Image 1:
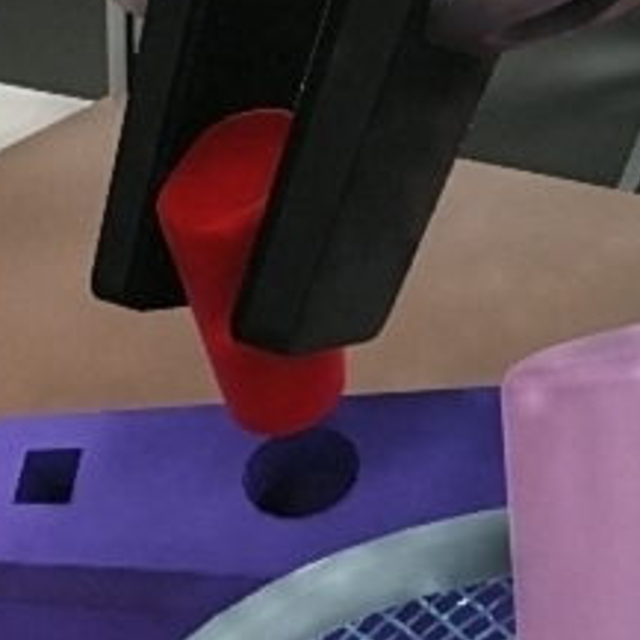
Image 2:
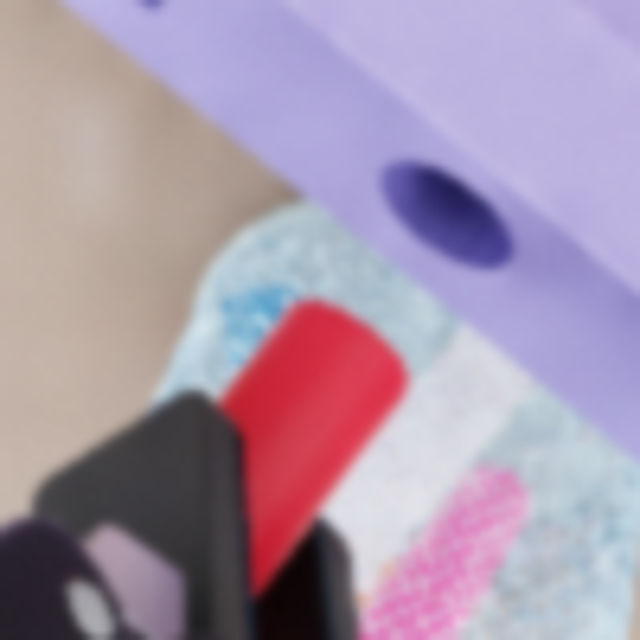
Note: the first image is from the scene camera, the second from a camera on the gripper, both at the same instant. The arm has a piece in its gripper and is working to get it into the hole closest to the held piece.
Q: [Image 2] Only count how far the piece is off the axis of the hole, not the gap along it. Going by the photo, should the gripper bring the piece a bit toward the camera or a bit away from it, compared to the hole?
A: A bit away from the camera, 2 mm.

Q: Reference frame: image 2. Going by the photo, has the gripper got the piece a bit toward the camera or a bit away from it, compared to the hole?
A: A bit toward the camera, 2 mm.

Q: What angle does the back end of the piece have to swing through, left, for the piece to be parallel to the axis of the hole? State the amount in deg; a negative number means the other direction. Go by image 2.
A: -2

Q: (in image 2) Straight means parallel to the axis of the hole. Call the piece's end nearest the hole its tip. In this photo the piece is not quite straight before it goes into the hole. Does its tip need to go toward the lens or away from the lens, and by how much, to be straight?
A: Away from the lens, 3°

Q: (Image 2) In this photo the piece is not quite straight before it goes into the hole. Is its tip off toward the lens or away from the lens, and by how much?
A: Toward the lens, 3°
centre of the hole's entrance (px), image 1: (299, 471)
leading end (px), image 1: (285, 393)
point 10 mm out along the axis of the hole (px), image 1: (293, 435)
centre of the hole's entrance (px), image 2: (446, 216)
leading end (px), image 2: (355, 340)
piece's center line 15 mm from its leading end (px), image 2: (270, 453)
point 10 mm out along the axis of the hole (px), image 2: (395, 287)
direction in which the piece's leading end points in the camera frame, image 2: [0.59, -0.79, 0.19]
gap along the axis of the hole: 0.018 m
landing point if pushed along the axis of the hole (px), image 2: (447, 208)
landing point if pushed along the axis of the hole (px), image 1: (297, 463)

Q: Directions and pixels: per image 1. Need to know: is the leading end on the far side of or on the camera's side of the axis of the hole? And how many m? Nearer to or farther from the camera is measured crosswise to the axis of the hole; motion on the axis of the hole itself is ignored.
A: far side, 0.002 m

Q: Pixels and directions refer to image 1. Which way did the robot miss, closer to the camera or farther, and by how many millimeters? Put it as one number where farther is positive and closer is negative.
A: +2 mm
